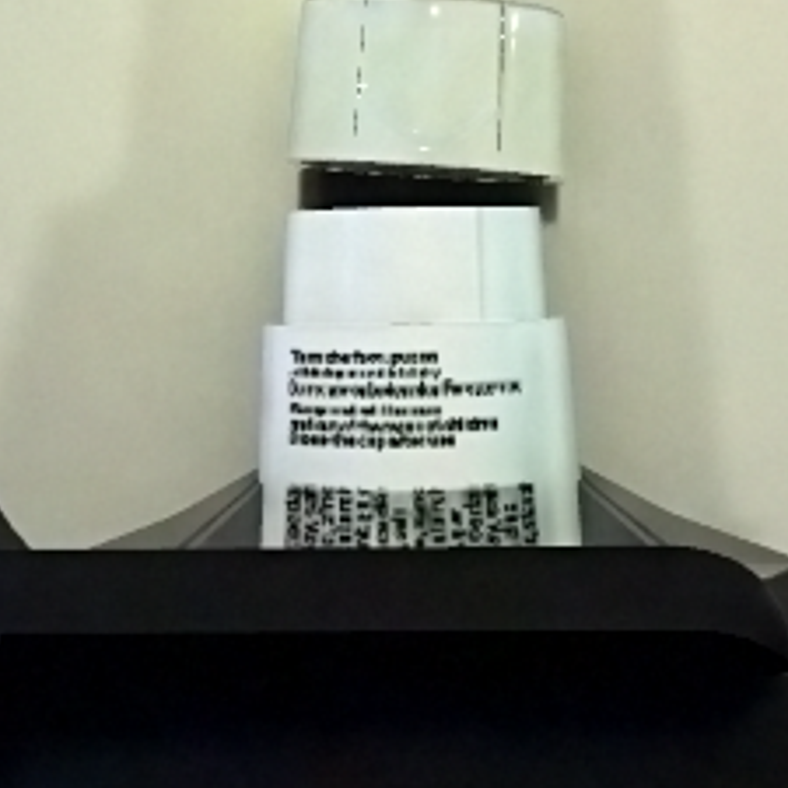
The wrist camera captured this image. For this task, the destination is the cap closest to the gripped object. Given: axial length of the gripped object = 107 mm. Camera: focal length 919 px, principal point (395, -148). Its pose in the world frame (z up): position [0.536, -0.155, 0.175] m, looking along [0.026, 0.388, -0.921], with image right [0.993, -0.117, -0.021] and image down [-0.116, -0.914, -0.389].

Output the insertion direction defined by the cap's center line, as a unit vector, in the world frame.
[0.18, 0.98, 0.00]
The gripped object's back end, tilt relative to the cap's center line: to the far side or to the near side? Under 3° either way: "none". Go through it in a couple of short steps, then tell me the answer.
If it were straight, the gripped object would be seen about 89° from end-on
It's seen about 87° from end-on
Its back end leans 89 - 87 = 2° to the near side, so its leading end points to the far side
So: none
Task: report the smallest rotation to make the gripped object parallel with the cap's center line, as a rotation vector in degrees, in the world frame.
[2, 0, -5]
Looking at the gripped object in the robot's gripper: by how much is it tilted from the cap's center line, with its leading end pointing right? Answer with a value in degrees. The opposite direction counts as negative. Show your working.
Leading end at (413, 212)
30 mm back along its center line: (418, 432)
If it were straight, that would be at (401, 431)
The difference has a component of 16.9 px right
At about 6.84 px/mm, that's 16.9 / 6.84 = 2.5 mm
Its back end leans asin(2.5 / 30) = 5° that way, so its leading end points left
So: -5
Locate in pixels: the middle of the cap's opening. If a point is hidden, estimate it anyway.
(424, 171)
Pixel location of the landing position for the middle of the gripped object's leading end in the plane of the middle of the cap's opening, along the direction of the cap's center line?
(415, 169)
